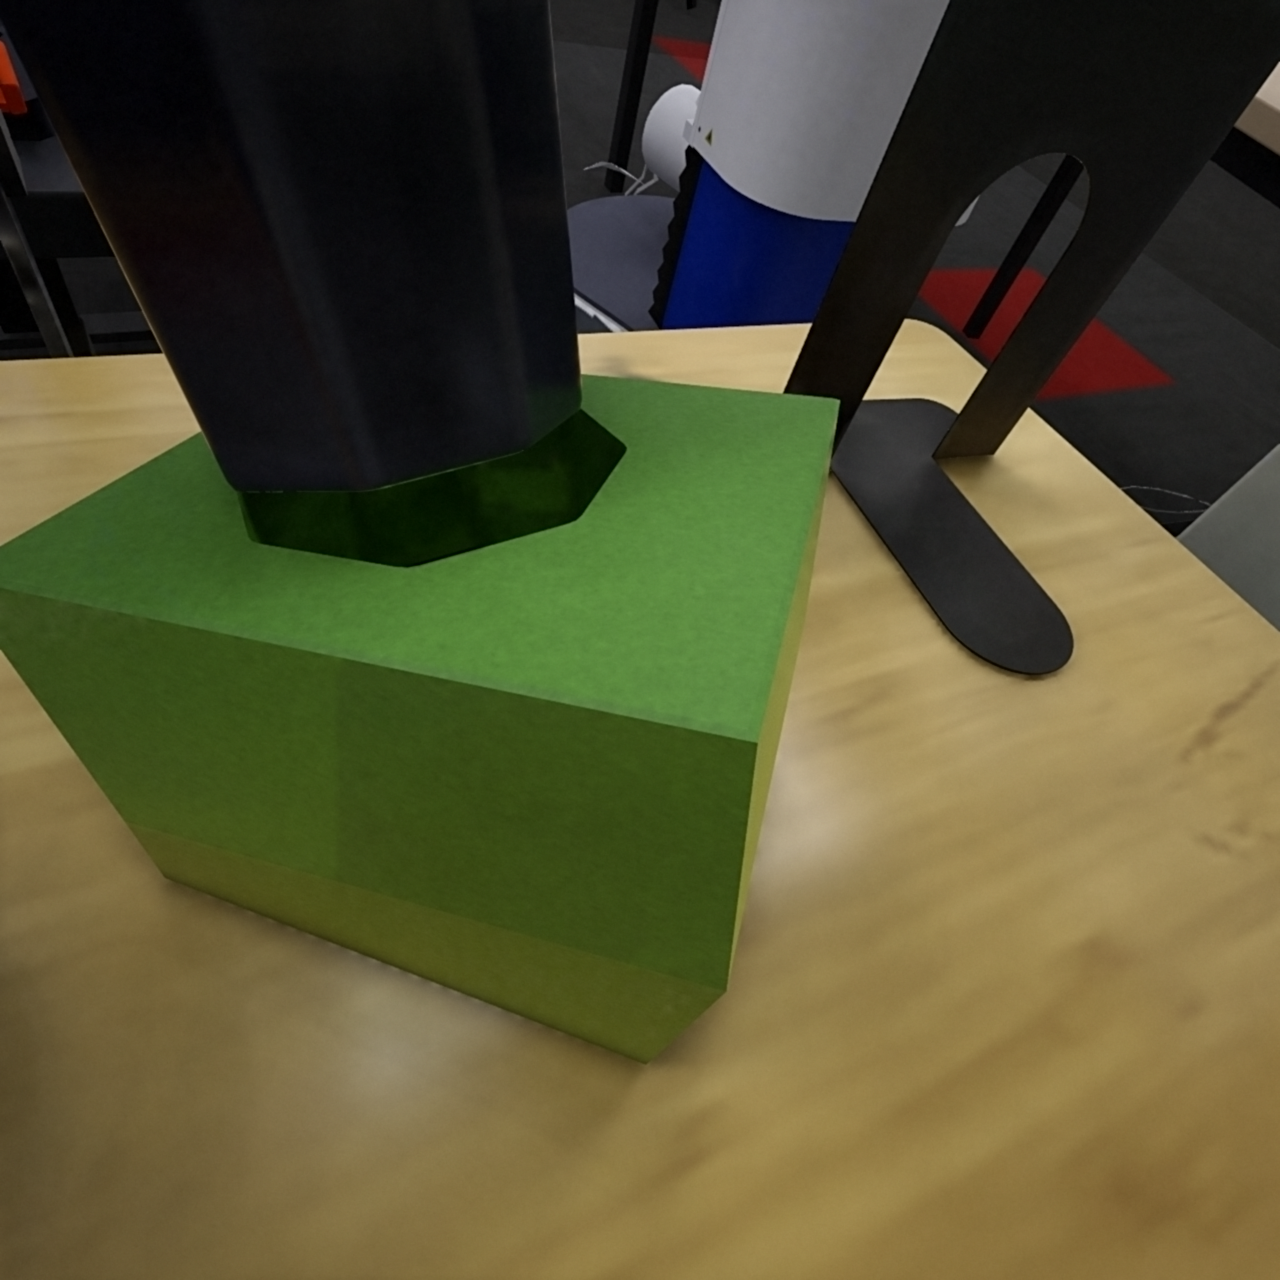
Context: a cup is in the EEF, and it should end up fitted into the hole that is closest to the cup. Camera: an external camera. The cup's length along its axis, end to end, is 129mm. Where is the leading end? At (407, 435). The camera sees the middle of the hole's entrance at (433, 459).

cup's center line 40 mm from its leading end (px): (323, 130)
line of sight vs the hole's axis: 65°
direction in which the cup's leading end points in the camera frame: [0.12, 0.85, 0.51]
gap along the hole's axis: 5.2 mm
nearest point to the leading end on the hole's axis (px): (427, 429)
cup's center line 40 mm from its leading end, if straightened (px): (340, 129)
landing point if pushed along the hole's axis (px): (414, 466)
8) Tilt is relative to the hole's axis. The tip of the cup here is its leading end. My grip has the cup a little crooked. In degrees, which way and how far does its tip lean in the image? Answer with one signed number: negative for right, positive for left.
-3°
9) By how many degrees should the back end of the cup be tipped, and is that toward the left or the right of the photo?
3°, toward the right.
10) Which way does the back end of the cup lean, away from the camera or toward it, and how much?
Away from the camera, 10 degrees.
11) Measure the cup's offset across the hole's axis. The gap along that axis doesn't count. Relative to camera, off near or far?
Near
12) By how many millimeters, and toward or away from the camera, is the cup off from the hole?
1.5 mm toward the camera.
